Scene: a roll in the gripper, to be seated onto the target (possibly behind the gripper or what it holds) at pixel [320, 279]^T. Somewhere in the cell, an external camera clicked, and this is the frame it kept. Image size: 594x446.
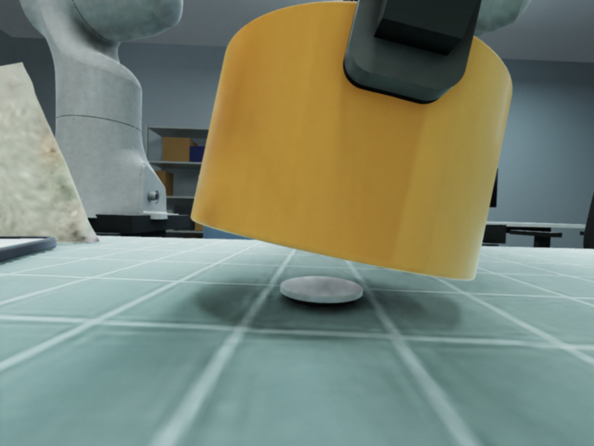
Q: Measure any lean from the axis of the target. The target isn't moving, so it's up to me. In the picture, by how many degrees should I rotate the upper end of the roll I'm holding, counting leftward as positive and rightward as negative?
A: 10.1°
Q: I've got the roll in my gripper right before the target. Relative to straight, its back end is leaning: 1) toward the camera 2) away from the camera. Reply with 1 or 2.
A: 2
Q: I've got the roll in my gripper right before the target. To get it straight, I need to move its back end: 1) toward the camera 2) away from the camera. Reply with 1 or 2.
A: 1
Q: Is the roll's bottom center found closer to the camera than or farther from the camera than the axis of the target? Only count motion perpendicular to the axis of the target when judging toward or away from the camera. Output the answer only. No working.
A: farther
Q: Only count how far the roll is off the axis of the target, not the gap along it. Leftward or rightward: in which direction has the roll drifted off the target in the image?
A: Rightward
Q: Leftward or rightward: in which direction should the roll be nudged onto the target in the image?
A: Leftward
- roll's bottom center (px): (325, 246)
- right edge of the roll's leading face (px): (458, 274)
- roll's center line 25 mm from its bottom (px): (339, 178)
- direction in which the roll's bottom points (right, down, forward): [-0.20, 0.98, -0.01]
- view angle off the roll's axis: 87.3°
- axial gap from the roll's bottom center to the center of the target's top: 11.5 mm
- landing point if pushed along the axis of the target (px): (324, 277)
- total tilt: 10.6°
